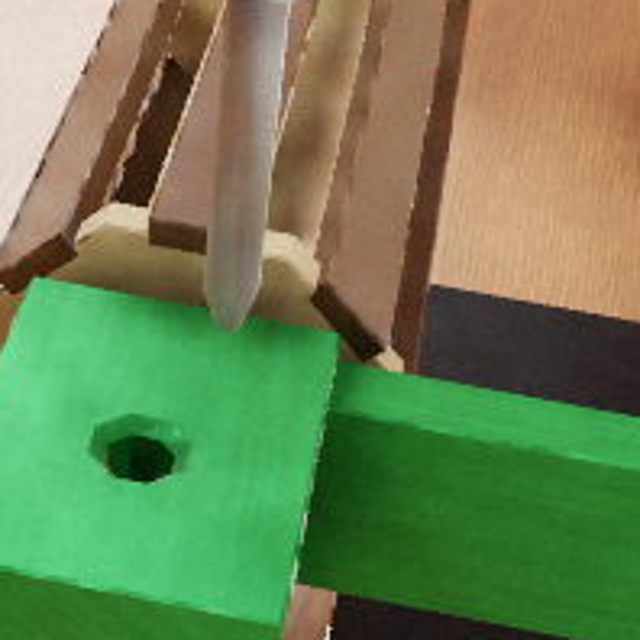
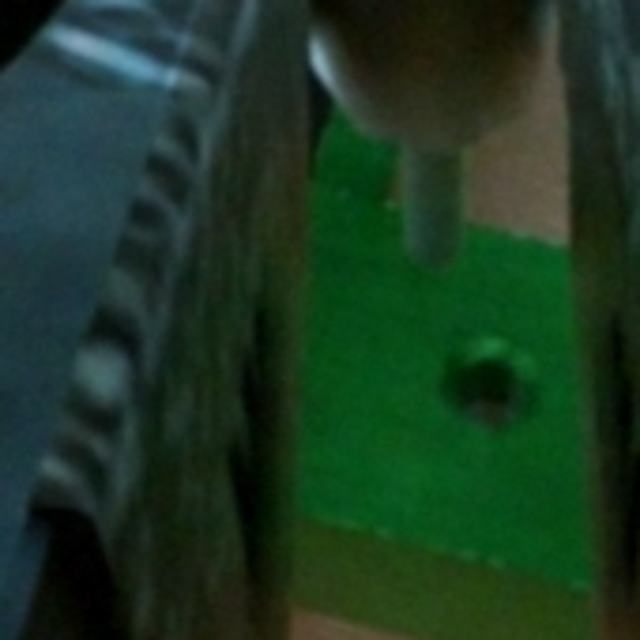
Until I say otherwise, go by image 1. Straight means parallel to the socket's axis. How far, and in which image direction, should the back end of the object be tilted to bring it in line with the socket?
2° to the right
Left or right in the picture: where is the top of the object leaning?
Left
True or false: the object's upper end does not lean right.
true
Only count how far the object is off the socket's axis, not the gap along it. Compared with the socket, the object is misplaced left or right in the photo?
Right
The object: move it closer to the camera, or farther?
Closer
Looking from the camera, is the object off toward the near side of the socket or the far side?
Far side
